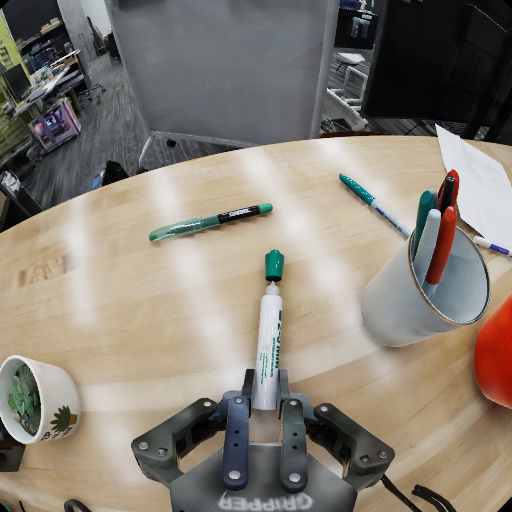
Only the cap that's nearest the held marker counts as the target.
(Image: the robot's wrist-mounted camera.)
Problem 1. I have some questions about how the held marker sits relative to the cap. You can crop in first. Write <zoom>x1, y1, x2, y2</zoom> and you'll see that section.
<zoom>220, 260, 320, 360</zoom>
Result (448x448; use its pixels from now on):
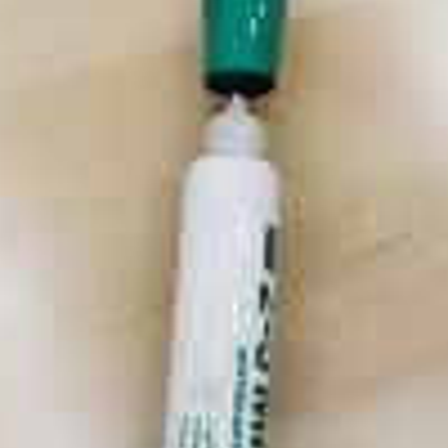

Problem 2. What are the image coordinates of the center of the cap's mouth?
(239, 84)

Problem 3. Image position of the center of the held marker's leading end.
(237, 95)

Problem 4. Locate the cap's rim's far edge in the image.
(239, 97)

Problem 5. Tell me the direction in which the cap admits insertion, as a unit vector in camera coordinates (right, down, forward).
[0.08, -0.88, 0.46]

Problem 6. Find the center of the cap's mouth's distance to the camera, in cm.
21.4 cm

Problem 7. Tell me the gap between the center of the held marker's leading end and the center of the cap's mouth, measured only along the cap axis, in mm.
3

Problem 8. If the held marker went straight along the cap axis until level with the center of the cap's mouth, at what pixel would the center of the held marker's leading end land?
(238, 82)

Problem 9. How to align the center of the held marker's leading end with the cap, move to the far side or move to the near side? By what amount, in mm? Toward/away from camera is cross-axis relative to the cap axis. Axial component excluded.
Unclear from this view: somewhere between 8 mm to the near side and 2 mm to the far side. A closer look or another angle would help.
